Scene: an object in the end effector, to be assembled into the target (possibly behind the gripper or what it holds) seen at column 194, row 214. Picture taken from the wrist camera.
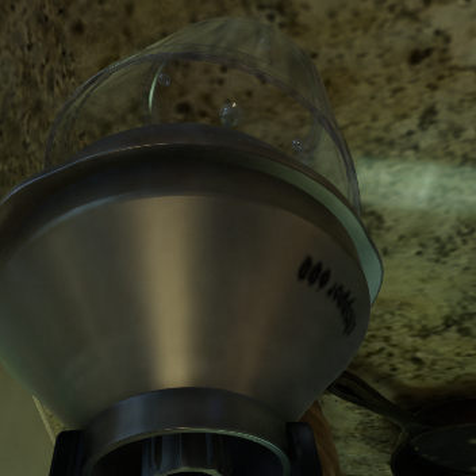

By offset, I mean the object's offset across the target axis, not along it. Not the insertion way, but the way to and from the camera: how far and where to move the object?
8 mm closer to the camera
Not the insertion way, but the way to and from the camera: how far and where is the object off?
8 mm too far from the camera
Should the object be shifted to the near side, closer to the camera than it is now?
Yes
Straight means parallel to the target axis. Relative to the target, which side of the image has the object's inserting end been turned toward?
Left
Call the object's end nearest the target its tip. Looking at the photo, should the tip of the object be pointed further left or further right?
It should be pointed further right.
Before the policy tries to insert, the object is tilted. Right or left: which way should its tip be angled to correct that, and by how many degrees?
Right, 15 degrees
